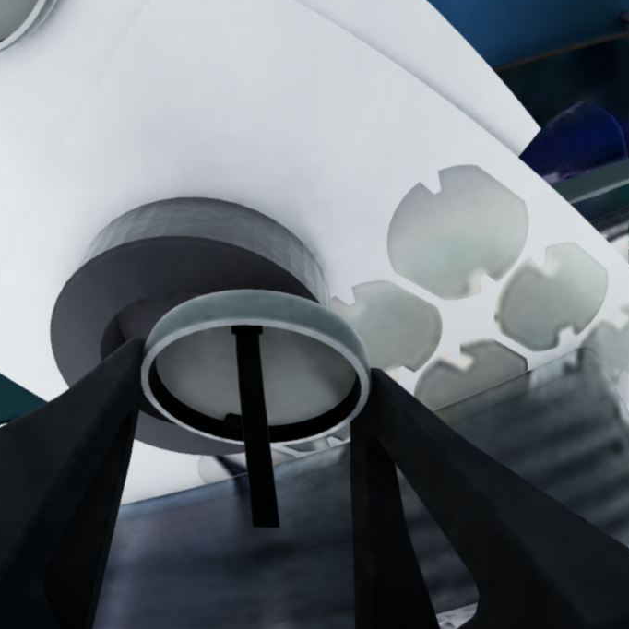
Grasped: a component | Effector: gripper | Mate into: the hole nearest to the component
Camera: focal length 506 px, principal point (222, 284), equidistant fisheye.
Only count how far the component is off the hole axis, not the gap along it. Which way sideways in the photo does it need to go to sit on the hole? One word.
left
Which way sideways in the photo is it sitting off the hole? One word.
right
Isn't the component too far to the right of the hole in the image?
Yes
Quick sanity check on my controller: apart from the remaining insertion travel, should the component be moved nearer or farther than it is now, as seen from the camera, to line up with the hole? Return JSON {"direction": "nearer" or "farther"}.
{"direction": "farther"}
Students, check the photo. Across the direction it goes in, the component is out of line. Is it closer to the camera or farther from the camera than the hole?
Closer
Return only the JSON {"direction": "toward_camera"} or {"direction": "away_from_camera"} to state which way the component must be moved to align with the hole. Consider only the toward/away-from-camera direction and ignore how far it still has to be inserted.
{"direction": "away_from_camera"}
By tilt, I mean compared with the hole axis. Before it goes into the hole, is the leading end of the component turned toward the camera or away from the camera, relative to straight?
toward
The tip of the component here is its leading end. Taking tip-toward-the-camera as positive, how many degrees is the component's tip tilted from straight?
11.2 degrees
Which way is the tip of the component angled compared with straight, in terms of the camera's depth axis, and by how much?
Toward the camera, 11.2°
